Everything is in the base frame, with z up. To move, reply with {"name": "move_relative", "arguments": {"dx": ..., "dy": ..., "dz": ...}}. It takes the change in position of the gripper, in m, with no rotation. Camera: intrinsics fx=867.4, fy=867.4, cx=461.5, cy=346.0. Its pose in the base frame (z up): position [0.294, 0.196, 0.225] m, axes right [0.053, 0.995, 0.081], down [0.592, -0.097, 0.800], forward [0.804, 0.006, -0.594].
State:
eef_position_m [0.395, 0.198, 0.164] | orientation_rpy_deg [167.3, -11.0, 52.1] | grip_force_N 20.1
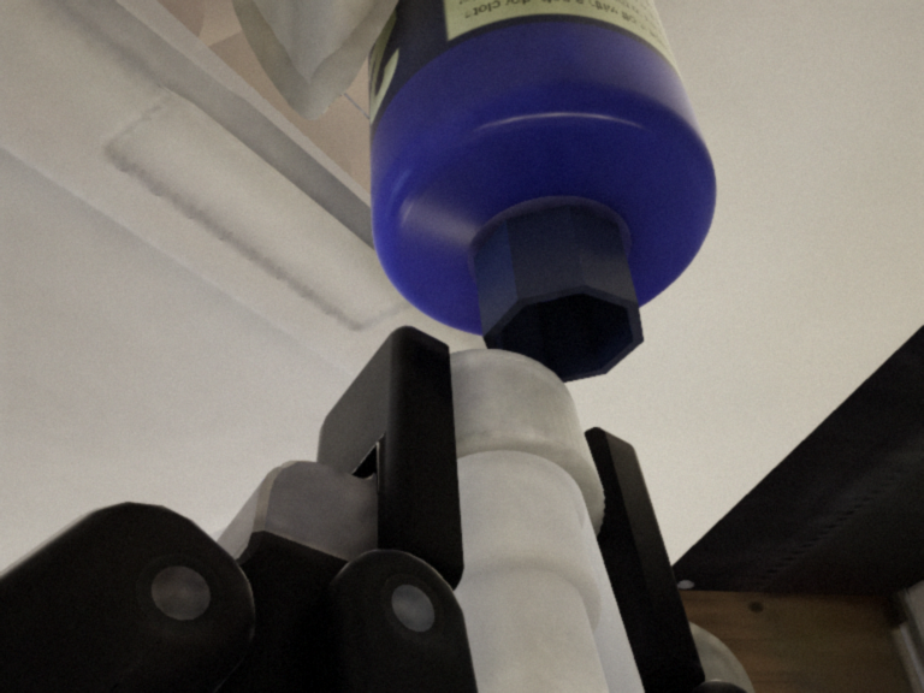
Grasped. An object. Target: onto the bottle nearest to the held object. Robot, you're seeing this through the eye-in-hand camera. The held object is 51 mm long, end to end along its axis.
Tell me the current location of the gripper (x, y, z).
[0.395, 0.198, 0.164]

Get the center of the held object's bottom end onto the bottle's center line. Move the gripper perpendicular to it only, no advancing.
{"name": "move_relative", "arguments": {"dx": -0.008, "dy": 0.013, "dz": 0.000}}

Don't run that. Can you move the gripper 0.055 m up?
{"name": "move_relative", "arguments": {"dx": 0.000, "dy": 0.000, "dz": 0.055}}
